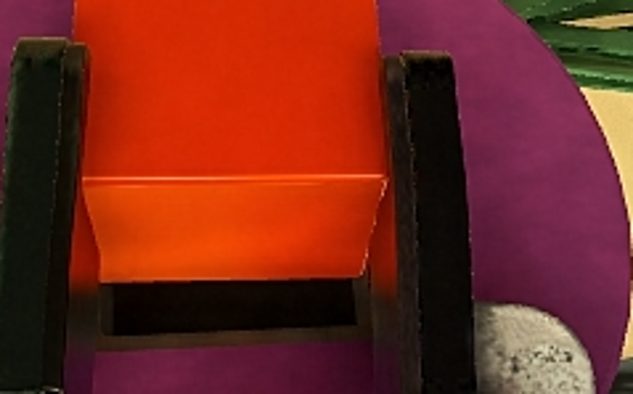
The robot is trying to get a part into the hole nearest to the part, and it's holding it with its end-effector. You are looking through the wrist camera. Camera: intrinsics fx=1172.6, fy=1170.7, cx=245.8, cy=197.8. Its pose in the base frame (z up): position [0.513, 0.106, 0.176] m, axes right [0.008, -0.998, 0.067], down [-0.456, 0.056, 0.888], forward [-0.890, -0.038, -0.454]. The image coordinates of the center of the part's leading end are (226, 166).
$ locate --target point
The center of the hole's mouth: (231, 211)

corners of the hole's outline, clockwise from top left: (101, 108), (349, 99), (373, 324), (100, 337)
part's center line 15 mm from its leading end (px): (226, 106)
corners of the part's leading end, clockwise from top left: (100, 62), (347, 59), (363, 280), (92, 285)
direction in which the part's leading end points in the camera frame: [-0.02, 0.44, 0.90]
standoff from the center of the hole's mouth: 9.1 mm
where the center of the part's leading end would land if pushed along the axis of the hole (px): (226, 199)
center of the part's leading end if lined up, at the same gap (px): (231, 179)

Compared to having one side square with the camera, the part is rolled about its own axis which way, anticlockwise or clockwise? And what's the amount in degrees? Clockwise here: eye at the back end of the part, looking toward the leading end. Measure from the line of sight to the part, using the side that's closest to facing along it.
anticlockwise, 1°

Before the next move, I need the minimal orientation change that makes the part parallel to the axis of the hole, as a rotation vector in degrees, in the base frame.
[0, 1, 0]

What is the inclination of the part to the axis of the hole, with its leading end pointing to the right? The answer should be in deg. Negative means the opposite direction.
0

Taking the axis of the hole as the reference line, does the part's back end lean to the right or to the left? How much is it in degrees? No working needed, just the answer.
0°

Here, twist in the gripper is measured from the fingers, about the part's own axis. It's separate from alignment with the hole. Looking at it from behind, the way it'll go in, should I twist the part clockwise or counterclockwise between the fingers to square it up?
clockwise

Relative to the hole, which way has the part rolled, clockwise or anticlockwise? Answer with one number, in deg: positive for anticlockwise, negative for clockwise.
-2

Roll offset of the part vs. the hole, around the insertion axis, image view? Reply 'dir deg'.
cw 2

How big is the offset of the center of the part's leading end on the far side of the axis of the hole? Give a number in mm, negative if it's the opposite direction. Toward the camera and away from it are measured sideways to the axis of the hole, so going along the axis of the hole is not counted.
1.9

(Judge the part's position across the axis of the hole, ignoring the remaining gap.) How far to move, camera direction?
1.9 mm toward the camera.

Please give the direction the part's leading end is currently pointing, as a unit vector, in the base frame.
[-1.00, 0.01, -0.02]

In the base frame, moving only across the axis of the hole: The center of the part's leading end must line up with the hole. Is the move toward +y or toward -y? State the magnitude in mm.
-y, 0.5 mm
